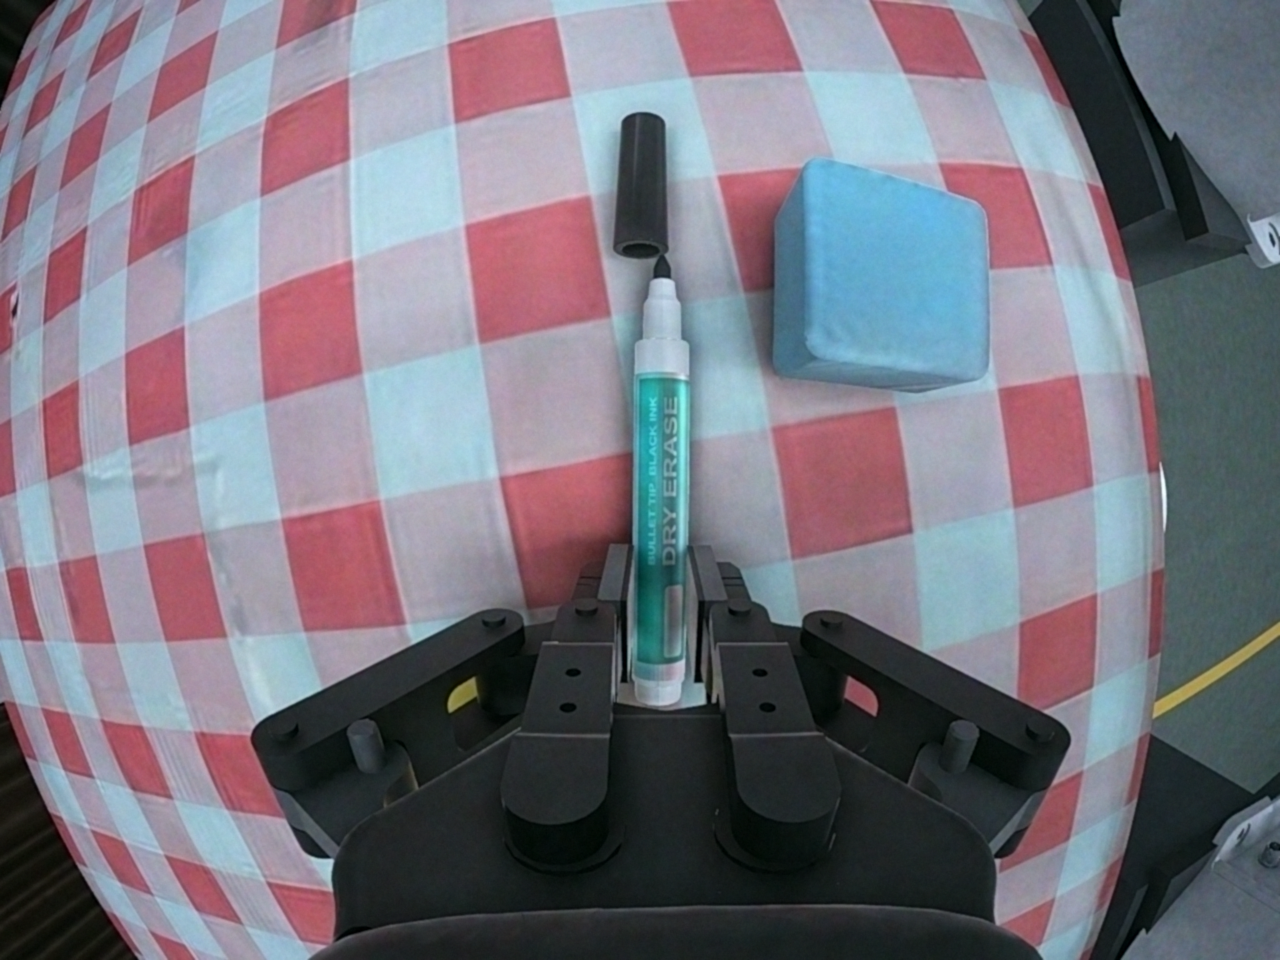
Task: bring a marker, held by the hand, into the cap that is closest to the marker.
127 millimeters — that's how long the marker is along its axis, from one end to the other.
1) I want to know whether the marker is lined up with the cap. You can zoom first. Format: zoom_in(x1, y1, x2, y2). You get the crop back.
zoom_in(600, 210, 720, 330)
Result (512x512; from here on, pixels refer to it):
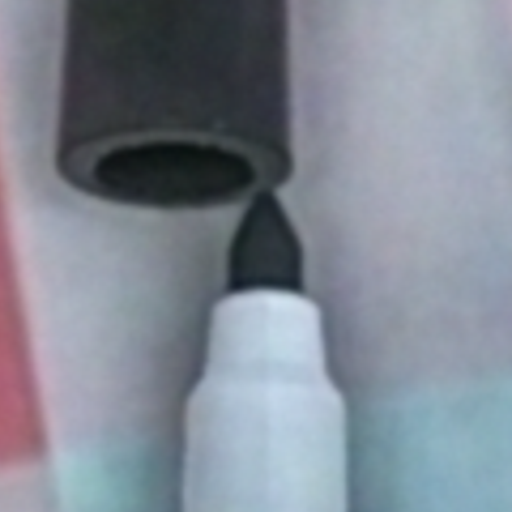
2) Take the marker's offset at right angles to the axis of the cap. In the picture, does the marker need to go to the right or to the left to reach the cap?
It needs to go to the left.
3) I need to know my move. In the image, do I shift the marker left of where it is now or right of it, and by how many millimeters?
Left of it, 6.1 mm
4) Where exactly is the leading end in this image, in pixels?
(265, 192)
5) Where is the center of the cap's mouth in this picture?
(174, 170)
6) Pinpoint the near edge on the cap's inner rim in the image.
(173, 141)
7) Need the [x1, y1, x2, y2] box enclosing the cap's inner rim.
[93, 142, 255, 198]
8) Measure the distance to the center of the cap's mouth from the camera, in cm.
16.7 cm
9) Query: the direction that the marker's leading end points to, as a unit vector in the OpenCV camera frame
[0.01, -1.00, -0.03]
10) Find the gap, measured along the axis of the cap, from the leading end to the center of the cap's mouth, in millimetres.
1.4 mm
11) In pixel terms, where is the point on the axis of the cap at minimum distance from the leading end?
(174, 190)
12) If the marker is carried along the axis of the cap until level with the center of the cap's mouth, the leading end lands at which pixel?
(265, 172)
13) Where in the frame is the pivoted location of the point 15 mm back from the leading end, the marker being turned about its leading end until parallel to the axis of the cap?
(263, 403)
